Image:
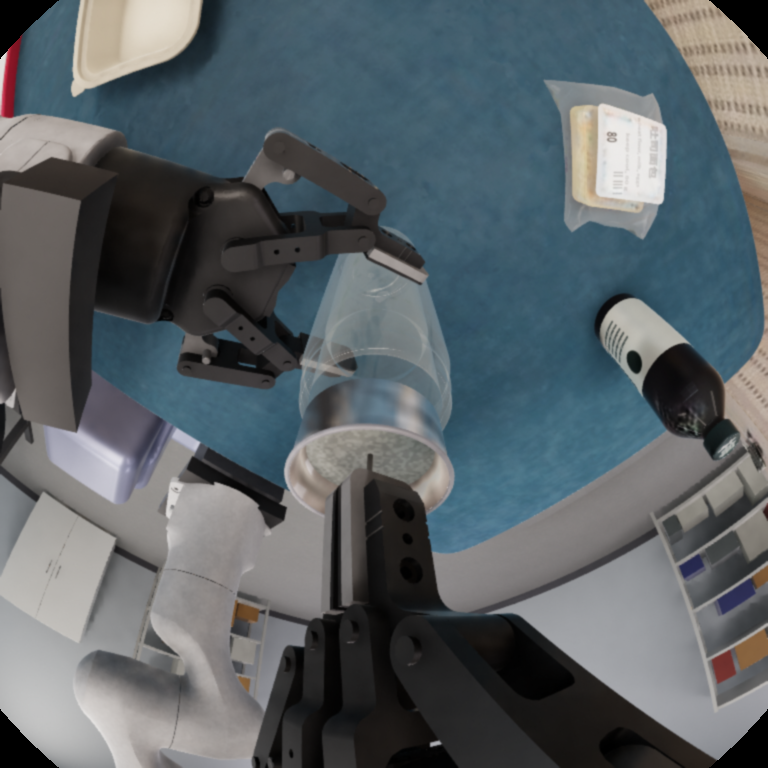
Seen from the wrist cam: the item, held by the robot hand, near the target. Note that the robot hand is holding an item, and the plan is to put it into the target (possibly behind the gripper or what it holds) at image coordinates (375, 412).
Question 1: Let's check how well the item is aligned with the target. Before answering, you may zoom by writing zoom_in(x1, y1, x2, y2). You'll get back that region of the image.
zoom_in(240, 230, 530, 520)
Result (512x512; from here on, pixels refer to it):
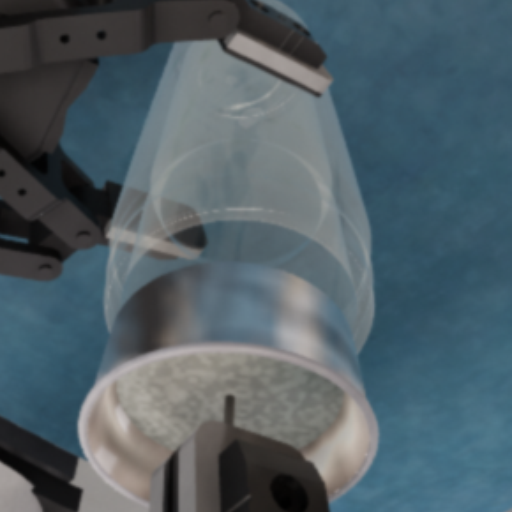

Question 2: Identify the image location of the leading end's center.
(231, 360)

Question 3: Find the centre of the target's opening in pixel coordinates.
(239, 321)

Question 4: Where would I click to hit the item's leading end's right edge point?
(353, 363)

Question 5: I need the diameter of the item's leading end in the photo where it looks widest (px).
245

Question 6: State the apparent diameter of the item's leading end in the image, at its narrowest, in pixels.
173

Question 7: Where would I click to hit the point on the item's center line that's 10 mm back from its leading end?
(229, 399)

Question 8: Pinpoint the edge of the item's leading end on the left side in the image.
(110, 354)

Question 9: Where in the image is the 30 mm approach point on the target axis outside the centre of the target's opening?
(236, 427)

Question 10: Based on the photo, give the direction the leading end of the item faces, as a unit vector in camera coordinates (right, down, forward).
[0.01, -0.61, 0.79]

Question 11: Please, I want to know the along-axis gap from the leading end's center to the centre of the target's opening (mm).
19.7

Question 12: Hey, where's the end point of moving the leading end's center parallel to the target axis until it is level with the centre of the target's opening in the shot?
(234, 294)

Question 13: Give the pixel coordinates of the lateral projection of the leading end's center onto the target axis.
(237, 387)

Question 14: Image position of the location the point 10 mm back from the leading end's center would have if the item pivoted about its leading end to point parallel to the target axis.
(230, 399)

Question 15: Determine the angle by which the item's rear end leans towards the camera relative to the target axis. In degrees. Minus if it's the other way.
0

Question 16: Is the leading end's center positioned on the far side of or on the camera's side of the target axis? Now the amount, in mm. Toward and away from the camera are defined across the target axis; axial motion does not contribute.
7.9 mm to the camera's side

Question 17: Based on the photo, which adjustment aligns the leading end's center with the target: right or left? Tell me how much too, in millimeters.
1.3 mm right

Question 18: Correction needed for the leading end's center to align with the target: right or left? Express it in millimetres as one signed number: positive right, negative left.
1.3

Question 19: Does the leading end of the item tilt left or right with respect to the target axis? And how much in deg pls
0 deg
